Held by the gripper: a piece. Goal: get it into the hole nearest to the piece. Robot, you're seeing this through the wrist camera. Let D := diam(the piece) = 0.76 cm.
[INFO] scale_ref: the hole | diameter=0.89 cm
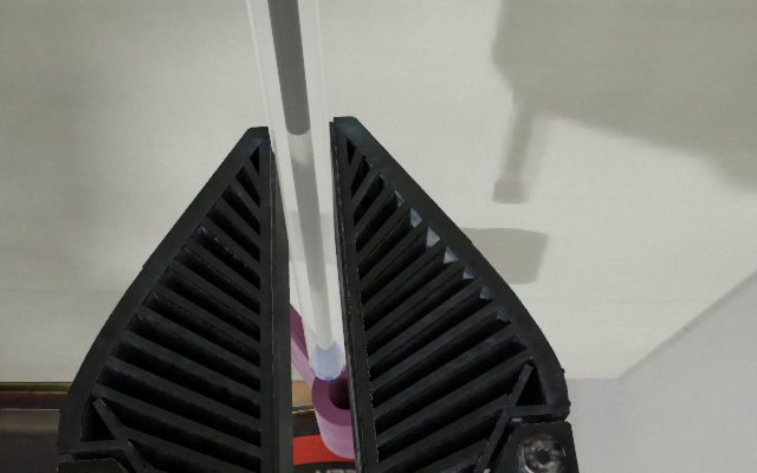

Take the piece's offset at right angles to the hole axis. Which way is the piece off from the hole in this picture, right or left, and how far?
Left, 3.1 mm
